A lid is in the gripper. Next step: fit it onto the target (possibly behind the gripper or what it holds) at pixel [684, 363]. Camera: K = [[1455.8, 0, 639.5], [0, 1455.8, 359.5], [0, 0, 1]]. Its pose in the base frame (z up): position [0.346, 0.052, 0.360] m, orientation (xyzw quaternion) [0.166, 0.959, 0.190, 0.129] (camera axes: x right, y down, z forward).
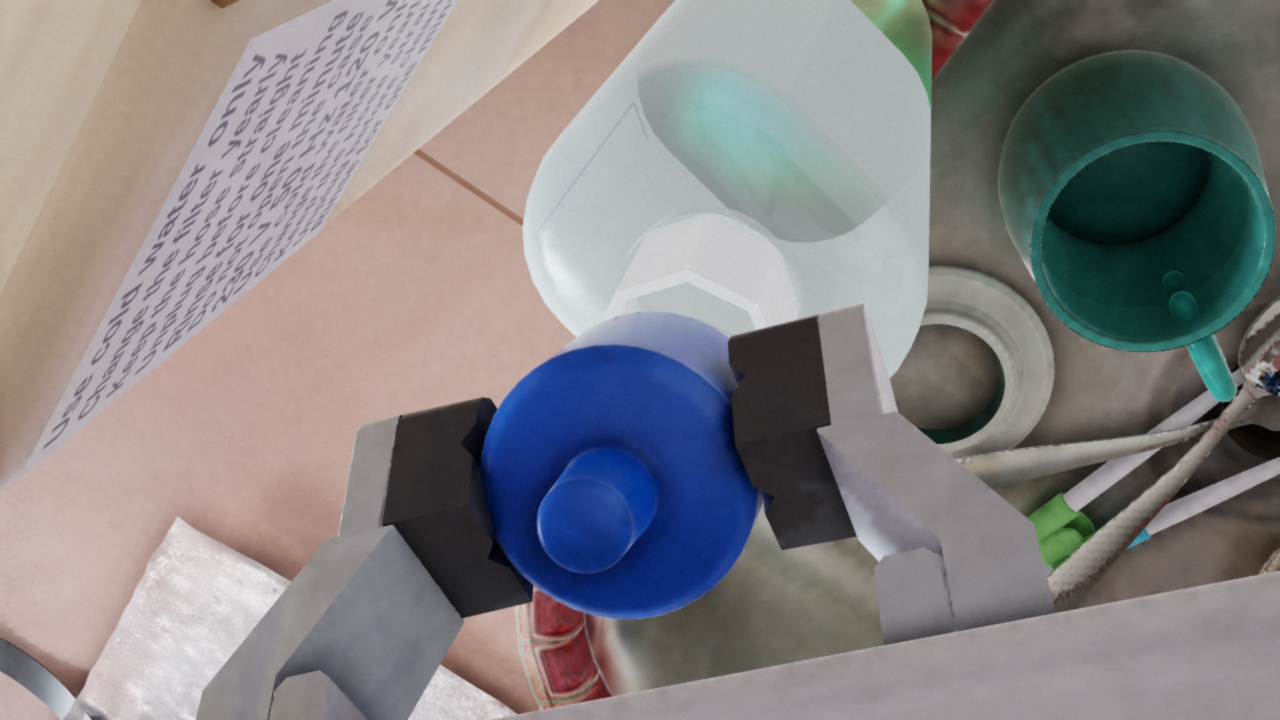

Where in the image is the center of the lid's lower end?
(656, 432)

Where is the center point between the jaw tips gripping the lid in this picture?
(627, 394)

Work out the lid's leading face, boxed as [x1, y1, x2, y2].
[537, 310, 779, 550]

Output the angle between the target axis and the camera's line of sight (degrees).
26

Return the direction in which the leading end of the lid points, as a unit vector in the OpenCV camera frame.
[0.19, -0.19, 0.96]

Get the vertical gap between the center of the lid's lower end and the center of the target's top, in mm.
7

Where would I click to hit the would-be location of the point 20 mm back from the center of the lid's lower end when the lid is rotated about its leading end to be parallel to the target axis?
(623, 518)

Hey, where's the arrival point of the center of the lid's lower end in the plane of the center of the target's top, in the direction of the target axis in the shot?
(666, 407)

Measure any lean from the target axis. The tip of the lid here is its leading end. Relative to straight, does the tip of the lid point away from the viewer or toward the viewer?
away

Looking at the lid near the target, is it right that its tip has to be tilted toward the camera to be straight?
Yes

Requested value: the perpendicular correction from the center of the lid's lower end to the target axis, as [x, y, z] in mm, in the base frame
[-4.3, -4.9, 0.0]

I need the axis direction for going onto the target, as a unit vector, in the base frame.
[0.00, 0.00, -1.00]

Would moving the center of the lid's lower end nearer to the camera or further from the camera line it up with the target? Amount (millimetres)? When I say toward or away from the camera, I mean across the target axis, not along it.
6 mm nearer

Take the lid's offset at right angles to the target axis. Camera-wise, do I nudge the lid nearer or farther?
nearer

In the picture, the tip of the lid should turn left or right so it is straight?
left

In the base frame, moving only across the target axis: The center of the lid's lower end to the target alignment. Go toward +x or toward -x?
-x

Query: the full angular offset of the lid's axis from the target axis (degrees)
13
